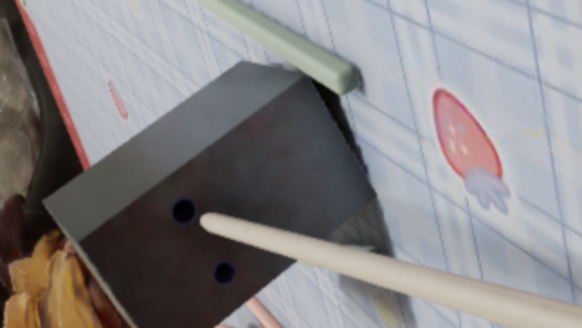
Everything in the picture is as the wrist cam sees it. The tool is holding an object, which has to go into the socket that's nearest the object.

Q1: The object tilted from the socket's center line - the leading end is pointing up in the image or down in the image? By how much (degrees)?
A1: 3° down
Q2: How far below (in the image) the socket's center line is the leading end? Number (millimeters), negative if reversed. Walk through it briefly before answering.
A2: Leading end at (202, 219), socket at (184, 211)
Gap along the axis ≈ 6.0 mm
Pushed straight in, it lands at (195, 214)
Its miss has a component of 4.5 px down in the image
Scale that way ≈ 3.65 px/mm
Offset = 4.5 / 3.65 = 1.2 mm
Answer: 1.2
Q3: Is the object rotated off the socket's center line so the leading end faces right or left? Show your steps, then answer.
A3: Leading end at (202, 219)
50 mm back along its center line: (317, 252)
If it were straight, that would be at (276, 269)
The difference has a component of 43.3 px right
At about 4.13 px/mm, that's 43.3 / 4.13 = 10.5 mm
Its back end leans asin(10.5 / 50) = 12° that way, so its leading end points left
Answer: left
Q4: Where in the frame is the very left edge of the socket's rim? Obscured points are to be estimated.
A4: (172, 212)
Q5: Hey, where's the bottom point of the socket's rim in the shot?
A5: (184, 222)
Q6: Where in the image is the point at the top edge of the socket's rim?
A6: (184, 199)
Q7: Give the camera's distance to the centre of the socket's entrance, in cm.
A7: 27.3 cm
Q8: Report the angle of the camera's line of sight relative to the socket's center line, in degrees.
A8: 22
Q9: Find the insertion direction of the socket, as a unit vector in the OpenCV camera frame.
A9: [-0.41, -0.05, 0.91]
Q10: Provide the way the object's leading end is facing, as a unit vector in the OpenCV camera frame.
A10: [-0.59, 0.00, 0.81]
